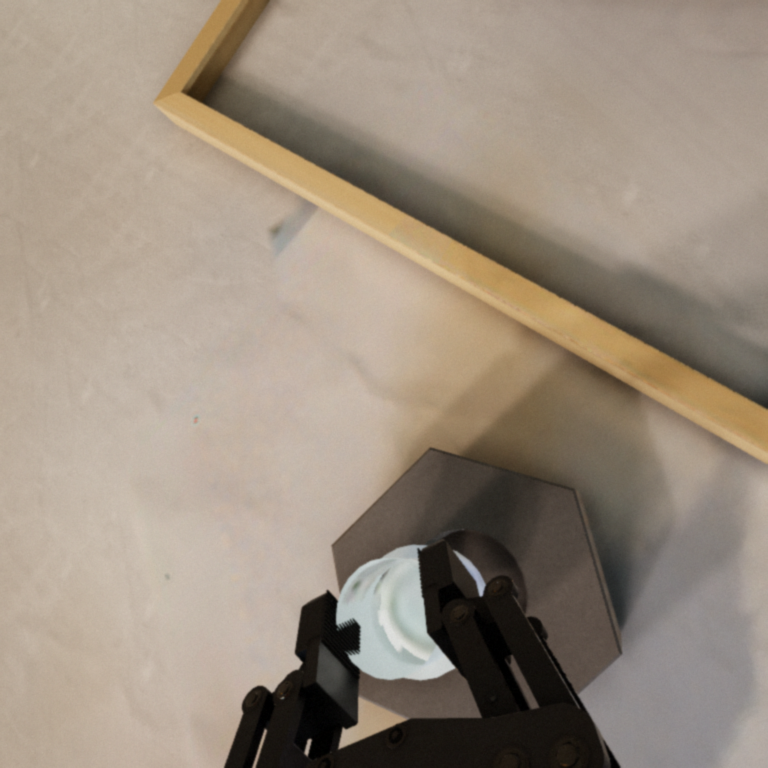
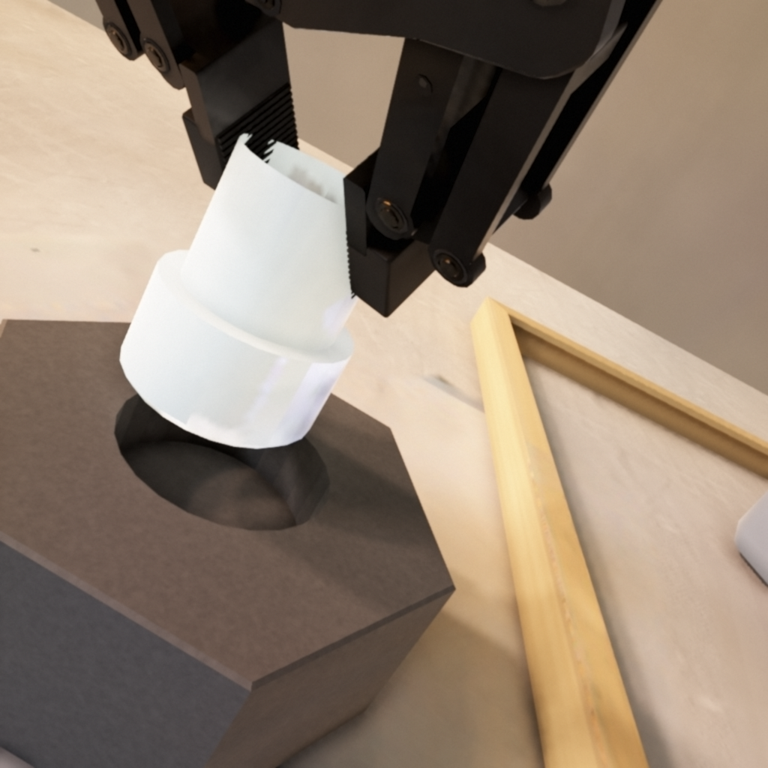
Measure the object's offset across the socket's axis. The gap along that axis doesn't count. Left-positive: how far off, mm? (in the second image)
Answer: 6.8 mm

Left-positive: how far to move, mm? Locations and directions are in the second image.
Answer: -6.8 mm

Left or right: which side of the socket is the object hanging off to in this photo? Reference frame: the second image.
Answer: left

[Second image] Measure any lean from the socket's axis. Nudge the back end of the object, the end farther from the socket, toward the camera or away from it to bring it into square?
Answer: Toward the camera

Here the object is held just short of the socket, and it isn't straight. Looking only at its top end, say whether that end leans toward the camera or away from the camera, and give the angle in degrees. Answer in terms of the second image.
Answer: Away from the camera, 2°

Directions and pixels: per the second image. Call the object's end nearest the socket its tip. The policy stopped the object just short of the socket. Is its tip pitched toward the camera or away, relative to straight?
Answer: Its tip is pitched toward the camera.

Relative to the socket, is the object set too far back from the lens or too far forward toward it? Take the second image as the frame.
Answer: Too far back from the lens, 4.5 mm.

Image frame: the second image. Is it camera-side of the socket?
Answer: No.

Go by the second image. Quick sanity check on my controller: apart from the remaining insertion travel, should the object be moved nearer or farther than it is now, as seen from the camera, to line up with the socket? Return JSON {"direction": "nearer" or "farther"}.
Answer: {"direction": "nearer"}
